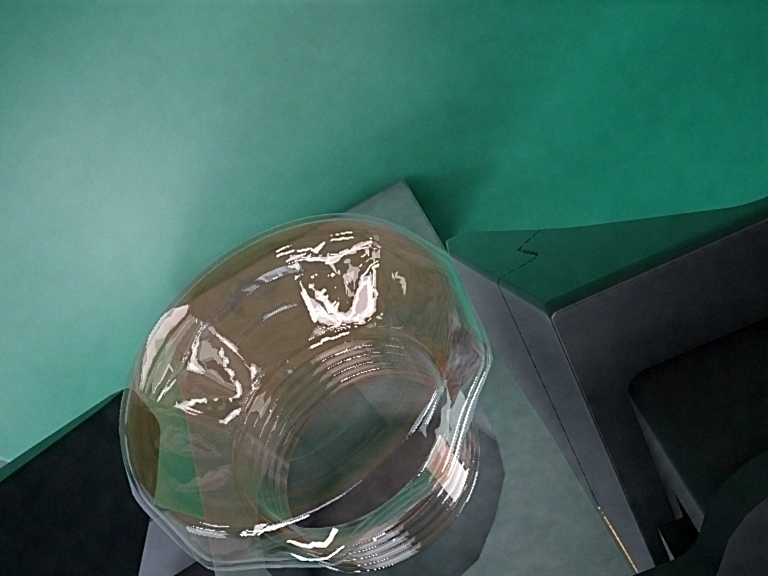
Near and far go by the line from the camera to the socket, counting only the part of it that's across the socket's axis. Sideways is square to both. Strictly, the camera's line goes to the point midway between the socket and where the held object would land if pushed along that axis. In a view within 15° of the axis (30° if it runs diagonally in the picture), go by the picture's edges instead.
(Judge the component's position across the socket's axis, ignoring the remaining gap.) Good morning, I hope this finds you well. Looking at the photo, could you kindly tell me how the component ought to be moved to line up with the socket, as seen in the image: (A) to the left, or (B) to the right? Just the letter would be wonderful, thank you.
A
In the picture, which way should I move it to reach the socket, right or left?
left
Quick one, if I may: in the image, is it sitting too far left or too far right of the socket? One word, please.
right
